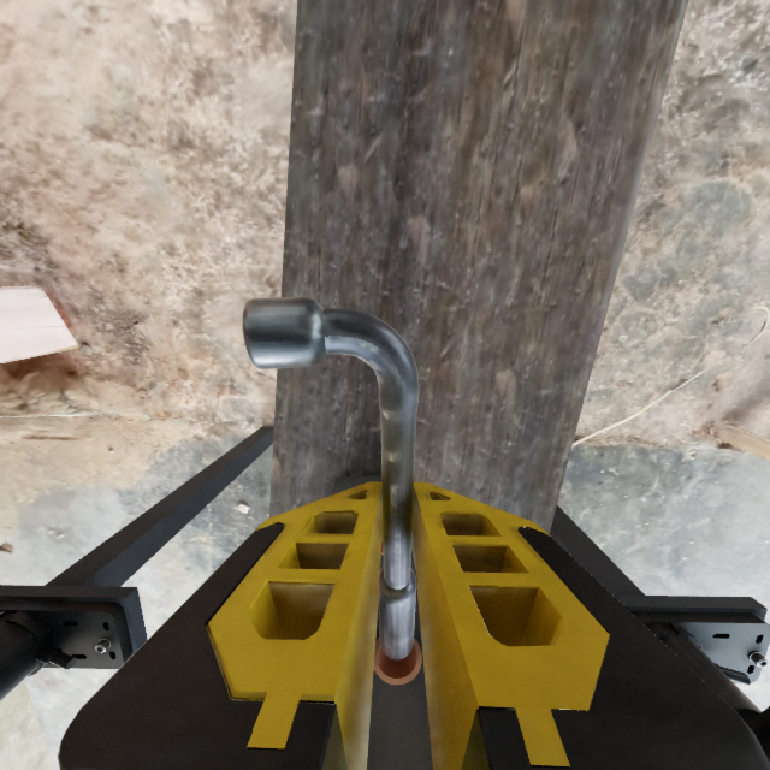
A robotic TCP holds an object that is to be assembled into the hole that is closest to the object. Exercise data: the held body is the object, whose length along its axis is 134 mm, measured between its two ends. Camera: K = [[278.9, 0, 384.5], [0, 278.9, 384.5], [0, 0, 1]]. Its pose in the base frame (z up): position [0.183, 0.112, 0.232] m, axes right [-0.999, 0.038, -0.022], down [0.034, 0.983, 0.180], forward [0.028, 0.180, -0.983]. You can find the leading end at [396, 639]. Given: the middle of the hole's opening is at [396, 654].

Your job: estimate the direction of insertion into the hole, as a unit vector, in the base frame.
[0.03, 1.00, 0.00]
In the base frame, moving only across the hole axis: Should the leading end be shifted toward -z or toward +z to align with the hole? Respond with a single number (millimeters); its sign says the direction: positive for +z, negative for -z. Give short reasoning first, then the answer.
Move to the right ≈ 0.0 mm, along [-1.00, 0.03, 0.02]
Move further from the camera ≈ -4.1 mm, along [-0.02, 0.00, -1.00]
z: 0.0 × 0.02 + -4.1 × -1.0 = 4.1 mm
Answer: 4.1
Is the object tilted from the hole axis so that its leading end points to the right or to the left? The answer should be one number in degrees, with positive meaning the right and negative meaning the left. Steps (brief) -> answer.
Leading end at [396, 639]
50 mm back along its center line: [394, 555]
If it were straight, that would be at [396, 529]
The difference has a component of 1.7 px to the left
At about 2.82 px/mm, that's 1.7 / 2.82 = 0.6 mm
Its back end leans asin(0.6 / 50) = 1° that way, so its leading end points to the right
Answer: 1
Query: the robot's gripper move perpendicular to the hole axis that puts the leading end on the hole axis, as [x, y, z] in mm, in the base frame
[0.1, 0.0, 4.1]
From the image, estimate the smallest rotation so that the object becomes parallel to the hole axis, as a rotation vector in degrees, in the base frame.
[13, 0, -1]
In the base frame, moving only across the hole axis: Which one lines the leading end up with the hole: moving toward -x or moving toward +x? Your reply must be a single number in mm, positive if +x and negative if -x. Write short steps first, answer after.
Move to the right ≈ 0.0 mm, along [-1.00, 0.03, 0.02]
Move further from the camera ≈ -4.1 mm, along [-0.02, 0.00, -1.00]
x: 0.0 × -1.0 + -4.1 × -0.02 = 0.1 mm
Answer: 0.1
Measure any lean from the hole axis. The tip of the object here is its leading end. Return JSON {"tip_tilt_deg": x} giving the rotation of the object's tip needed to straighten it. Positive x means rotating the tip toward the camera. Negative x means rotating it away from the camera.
{"tip_tilt_deg": 13}
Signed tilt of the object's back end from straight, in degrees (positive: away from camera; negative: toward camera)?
-13°
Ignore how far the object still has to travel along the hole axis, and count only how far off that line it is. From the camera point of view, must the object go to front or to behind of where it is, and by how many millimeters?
To front, 4.1 mm
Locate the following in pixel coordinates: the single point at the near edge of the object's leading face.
[396, 661]
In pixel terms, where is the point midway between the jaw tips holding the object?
[397, 495]
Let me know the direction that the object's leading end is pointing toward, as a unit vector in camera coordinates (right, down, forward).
[0.03, 0.92, 0.39]
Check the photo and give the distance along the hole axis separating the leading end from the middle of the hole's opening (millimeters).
2.2
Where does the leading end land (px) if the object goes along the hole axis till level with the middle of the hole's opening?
[396, 643]
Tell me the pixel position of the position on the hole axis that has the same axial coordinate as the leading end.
[396, 650]
